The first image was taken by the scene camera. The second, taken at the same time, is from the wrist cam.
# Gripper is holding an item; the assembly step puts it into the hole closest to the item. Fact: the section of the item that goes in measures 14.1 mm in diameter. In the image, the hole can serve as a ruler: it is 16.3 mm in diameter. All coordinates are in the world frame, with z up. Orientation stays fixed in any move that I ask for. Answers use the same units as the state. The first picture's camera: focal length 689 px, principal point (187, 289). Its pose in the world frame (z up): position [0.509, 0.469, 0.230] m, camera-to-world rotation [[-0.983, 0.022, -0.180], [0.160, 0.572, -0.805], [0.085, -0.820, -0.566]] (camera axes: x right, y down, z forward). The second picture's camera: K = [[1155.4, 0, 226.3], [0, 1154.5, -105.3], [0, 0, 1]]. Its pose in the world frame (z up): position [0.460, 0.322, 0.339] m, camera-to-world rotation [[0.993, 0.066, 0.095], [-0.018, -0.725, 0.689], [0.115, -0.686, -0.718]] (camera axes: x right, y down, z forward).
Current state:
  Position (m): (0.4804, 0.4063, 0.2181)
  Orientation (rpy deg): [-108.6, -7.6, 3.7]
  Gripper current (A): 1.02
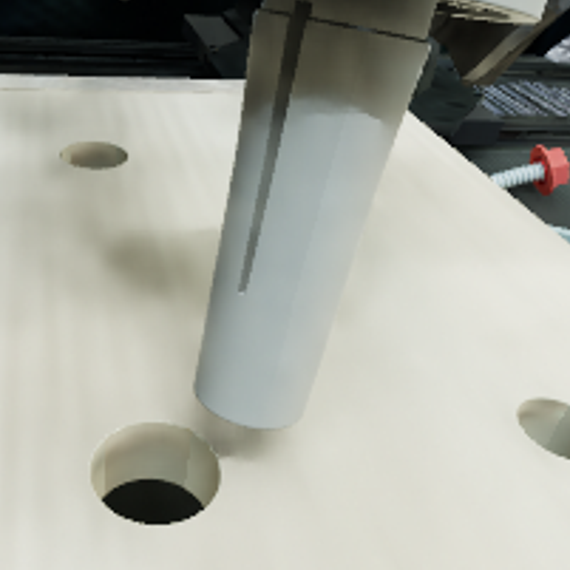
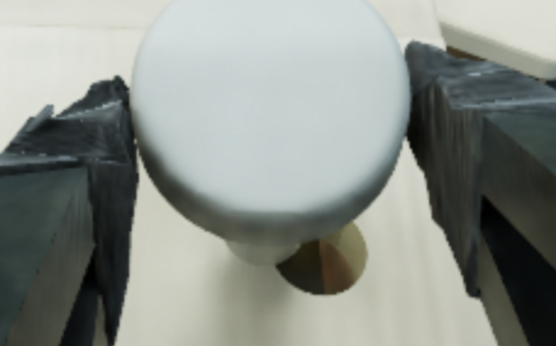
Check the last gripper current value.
1.02 A
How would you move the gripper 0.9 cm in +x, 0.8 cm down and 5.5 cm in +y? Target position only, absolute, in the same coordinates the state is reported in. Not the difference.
(0.4894, 0.4613, 0.2101)
